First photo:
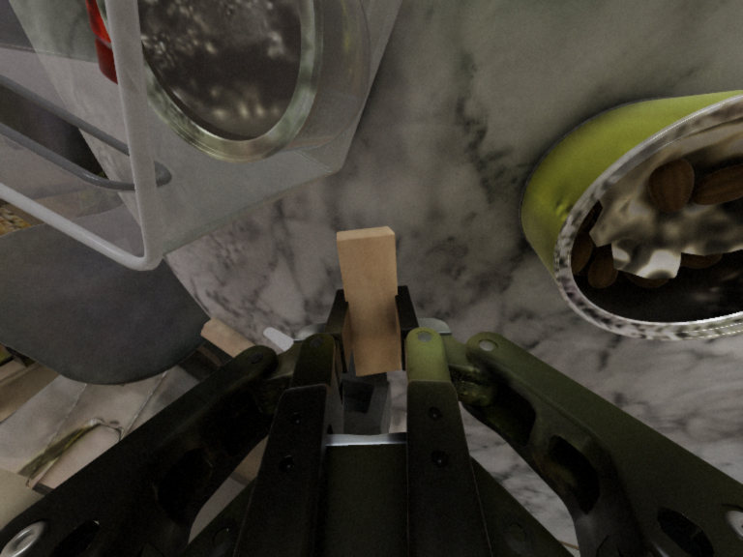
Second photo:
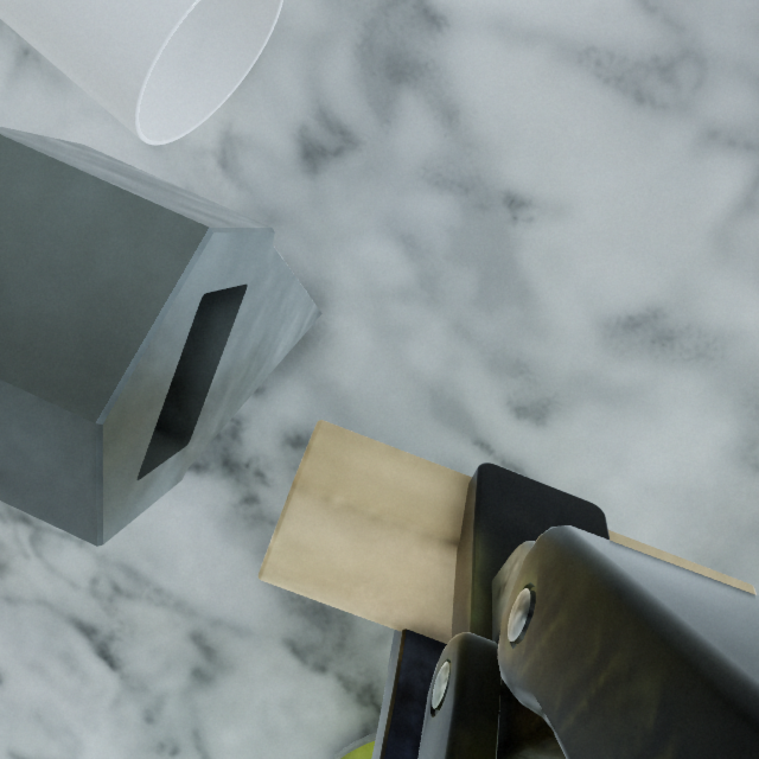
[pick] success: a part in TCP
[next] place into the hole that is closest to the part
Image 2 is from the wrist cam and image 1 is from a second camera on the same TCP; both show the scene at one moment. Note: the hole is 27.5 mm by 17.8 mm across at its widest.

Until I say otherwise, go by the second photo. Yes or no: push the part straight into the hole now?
No. Tilt the part's tail end 4° down in the image and 5° closer to the camera, pivoting on its leading end. Twist it 23° clockwise, as seen from its tail end. Shift the part 10.6 mm up in the image and 16.0 mm closer to the camera. Then guide it straight in.
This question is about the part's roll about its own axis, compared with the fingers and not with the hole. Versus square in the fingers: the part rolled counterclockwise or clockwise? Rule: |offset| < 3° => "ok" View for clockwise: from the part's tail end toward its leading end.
Counterclockwise
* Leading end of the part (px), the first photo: [377, 363]
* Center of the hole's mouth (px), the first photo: [348, 394]
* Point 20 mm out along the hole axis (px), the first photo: [343, 371]
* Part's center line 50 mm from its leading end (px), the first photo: [369, 284]
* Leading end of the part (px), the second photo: [286, 499]
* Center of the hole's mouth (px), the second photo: [195, 377]
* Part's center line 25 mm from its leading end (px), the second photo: [432, 554]
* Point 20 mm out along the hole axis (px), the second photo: [323, 436]
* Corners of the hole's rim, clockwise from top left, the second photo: [202, 293], [248, 283], [188, 444], [135, 482]
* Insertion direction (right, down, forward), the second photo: [-0.91, -0.41, 0.05]
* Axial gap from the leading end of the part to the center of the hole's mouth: 17.5 mm
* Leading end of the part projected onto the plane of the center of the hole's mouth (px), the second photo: [188, 453]
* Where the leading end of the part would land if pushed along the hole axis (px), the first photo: [379, 383]
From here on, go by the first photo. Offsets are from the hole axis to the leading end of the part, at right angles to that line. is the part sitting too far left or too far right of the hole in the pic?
too far right
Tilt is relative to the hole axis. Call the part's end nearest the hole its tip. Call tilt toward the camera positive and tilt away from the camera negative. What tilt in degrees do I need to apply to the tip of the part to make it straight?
-6°
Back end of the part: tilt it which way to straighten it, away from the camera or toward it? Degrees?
Toward the camera, 6°
